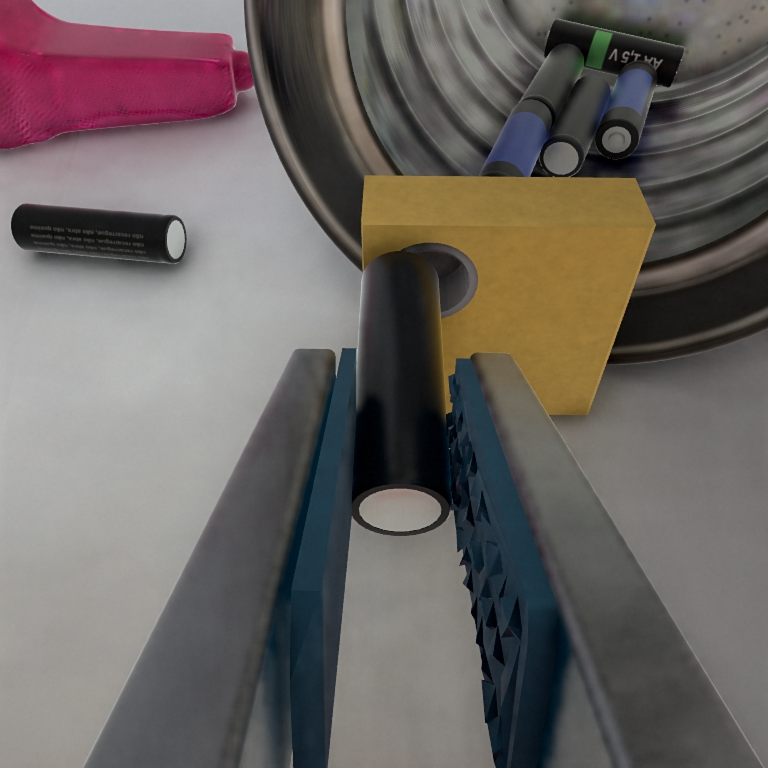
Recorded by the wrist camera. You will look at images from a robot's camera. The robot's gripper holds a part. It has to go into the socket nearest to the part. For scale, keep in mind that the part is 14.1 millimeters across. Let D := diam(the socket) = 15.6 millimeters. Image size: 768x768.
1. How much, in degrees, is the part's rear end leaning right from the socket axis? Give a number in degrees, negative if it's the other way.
0
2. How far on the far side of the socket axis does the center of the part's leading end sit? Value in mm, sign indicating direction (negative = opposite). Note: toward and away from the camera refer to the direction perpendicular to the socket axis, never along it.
-2.8
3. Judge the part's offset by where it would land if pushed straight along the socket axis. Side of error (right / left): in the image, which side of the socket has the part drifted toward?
Left
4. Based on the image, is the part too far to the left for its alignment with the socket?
Yes
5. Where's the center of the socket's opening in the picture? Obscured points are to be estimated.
(428, 283)
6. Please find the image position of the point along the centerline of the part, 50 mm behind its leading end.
(400, 508)
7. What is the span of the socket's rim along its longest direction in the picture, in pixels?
83 px
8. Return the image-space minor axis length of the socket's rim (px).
65 px
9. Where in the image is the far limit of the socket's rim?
(428, 314)
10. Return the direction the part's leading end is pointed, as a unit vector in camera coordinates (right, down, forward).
[0.02, -0.74, 0.67]
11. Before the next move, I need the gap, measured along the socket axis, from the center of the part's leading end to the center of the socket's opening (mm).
1.0 mm
